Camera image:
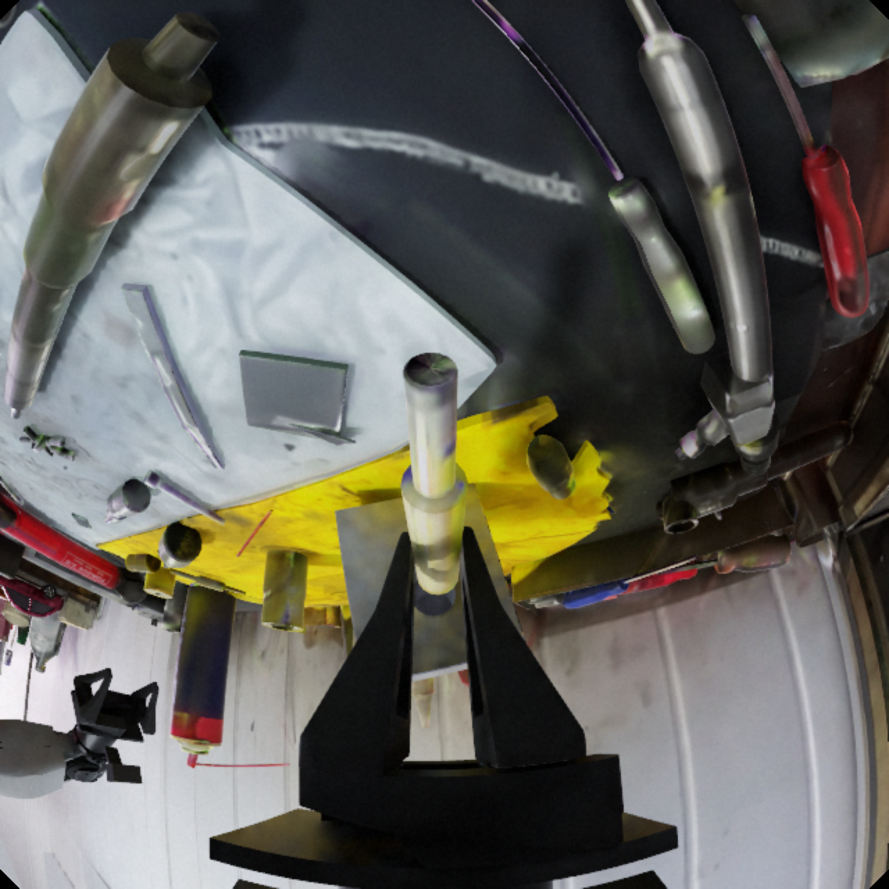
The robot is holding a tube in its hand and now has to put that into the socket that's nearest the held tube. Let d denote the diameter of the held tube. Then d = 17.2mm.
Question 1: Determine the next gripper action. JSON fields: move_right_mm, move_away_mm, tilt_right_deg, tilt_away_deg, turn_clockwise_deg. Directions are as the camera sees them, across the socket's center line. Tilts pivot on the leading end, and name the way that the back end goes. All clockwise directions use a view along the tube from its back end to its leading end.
{"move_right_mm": -2.0, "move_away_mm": -5.9, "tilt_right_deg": 1, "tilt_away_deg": -1, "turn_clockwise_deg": 0}
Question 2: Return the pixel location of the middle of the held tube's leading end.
(437,575)
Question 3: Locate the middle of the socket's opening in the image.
(433,594)
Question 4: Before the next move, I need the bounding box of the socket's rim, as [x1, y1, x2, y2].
[411, 574, 455, 615]
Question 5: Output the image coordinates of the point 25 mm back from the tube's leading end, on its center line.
(437,554)
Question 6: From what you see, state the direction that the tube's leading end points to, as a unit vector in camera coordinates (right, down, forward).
[0.00, 0.58, 0.81]
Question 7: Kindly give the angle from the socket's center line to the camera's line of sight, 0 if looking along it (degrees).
15°
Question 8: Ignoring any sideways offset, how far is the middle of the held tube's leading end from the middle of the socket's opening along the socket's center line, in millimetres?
Unclear from nearly end-on: about 7 to 26 mm. A side view would help.
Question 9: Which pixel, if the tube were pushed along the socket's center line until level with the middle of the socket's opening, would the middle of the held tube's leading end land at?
(437,581)
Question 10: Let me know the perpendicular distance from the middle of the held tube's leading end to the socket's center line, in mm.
6.2 mm
